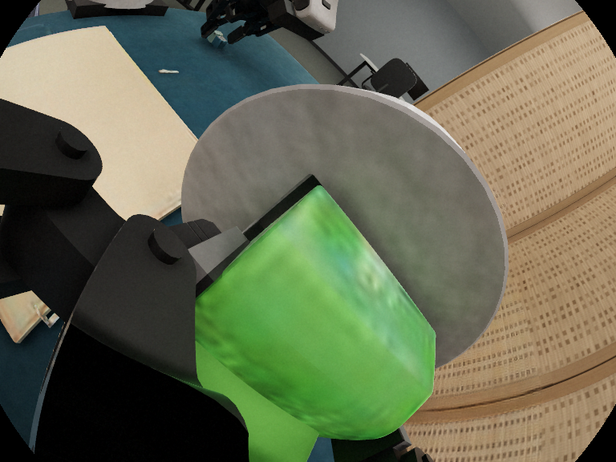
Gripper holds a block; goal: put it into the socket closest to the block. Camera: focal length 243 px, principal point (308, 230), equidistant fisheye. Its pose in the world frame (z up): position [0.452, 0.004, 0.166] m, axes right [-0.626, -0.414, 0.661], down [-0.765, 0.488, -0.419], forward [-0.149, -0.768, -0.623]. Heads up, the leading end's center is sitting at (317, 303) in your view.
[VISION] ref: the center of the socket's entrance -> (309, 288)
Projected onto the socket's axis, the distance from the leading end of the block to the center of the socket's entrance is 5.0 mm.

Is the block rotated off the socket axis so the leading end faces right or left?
Left

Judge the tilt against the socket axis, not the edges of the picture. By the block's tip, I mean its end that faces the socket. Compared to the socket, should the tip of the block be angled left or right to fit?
Right.

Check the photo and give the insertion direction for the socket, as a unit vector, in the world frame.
[0.00, -1.00, 0.00]

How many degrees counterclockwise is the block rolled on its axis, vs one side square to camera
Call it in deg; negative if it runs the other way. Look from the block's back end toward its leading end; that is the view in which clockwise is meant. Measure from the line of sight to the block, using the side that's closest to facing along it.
-30

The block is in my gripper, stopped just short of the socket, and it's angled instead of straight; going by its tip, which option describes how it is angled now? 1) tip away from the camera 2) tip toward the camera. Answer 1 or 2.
1

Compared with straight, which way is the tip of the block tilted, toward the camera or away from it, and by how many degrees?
Away from the camera, 3°

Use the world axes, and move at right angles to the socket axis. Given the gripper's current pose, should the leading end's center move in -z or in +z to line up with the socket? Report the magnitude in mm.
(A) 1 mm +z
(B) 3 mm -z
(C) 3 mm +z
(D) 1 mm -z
B

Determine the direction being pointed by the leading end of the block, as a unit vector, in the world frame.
[0.01, -1.00, -0.07]

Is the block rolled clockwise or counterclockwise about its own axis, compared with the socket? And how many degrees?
Counterclockwise, 1 degree

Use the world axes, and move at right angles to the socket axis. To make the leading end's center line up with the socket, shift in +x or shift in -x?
+x
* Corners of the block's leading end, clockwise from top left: (218, 269), (321, 182), (436, 332), (314, 362)
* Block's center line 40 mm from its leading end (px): (263, 403)
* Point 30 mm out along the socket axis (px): (268, 352)
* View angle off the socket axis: 50 degrees
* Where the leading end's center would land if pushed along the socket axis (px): (322, 293)
